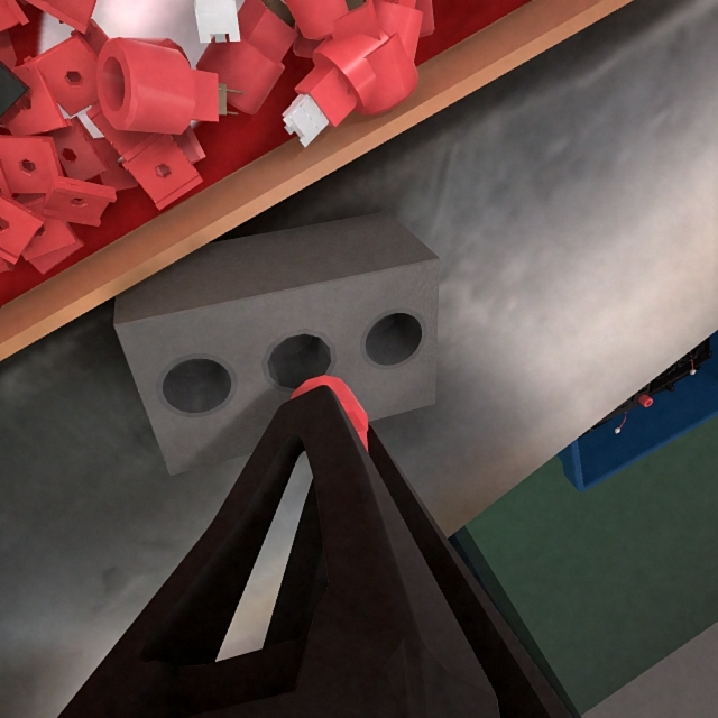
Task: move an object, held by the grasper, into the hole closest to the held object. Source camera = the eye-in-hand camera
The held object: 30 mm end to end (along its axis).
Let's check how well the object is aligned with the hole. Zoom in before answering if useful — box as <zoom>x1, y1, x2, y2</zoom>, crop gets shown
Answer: <zoom>220, 310, 360, 450</zoom>
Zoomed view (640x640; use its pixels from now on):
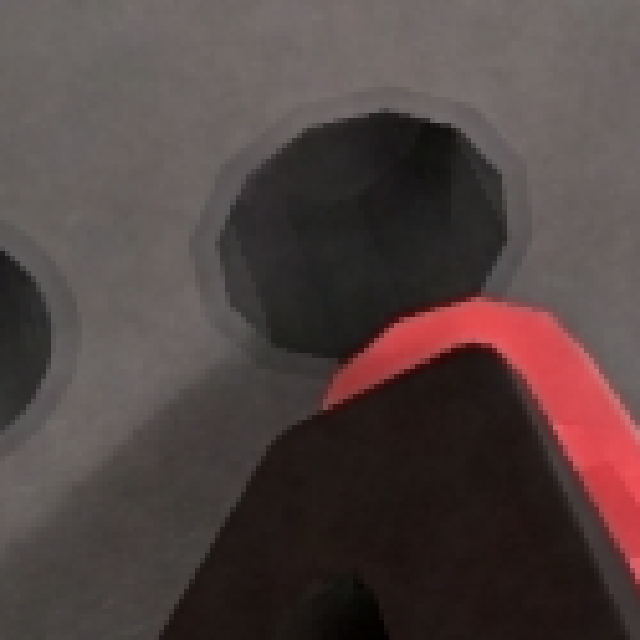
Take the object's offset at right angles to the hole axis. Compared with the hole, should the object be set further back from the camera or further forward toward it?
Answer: Further forward
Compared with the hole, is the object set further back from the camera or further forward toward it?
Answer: Further back
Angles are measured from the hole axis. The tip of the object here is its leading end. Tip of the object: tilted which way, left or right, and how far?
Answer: 4° to the left
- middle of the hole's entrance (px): (365, 240)
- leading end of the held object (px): (450, 422)
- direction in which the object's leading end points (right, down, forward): [-0.38, -0.48, 0.79]
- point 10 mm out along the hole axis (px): (406, 333)
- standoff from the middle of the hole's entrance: 14.1 mm
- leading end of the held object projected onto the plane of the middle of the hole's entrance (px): (390, 286)
